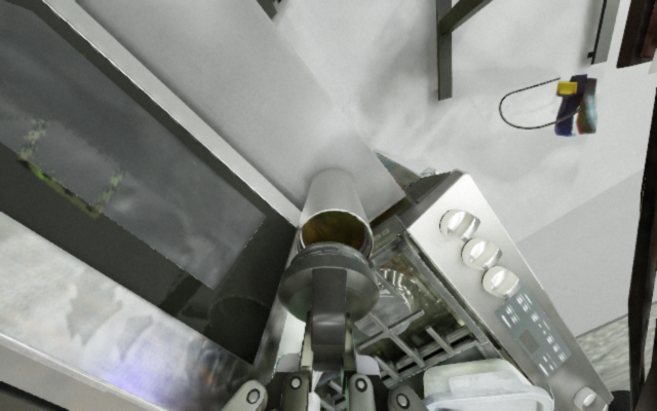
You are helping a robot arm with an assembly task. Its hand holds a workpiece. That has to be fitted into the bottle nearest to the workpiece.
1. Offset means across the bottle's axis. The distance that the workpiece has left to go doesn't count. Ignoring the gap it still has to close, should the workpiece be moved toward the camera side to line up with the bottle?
Yes

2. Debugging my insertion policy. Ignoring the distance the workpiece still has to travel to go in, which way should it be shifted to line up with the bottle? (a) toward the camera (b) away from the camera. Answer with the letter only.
a

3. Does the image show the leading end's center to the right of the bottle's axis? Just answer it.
No

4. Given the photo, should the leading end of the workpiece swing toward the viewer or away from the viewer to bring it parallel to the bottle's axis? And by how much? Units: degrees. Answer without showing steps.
16° away

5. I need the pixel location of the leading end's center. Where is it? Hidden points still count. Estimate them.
(329, 266)

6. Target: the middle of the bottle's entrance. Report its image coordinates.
(334, 245)

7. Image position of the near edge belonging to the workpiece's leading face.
(328, 240)

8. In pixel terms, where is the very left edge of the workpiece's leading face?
(293, 266)

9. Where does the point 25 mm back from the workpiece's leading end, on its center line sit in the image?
(328, 293)

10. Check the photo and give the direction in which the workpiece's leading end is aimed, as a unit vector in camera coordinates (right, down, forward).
[0.01, -0.59, 0.80]

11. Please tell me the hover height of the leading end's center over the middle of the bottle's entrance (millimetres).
19.5

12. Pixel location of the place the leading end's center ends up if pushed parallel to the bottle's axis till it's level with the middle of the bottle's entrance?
(329, 253)

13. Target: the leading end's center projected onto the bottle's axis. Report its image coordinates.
(334, 258)

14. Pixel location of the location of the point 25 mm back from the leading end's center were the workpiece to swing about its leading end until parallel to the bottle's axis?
(329, 287)

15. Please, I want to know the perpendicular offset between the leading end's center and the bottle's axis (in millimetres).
9.0
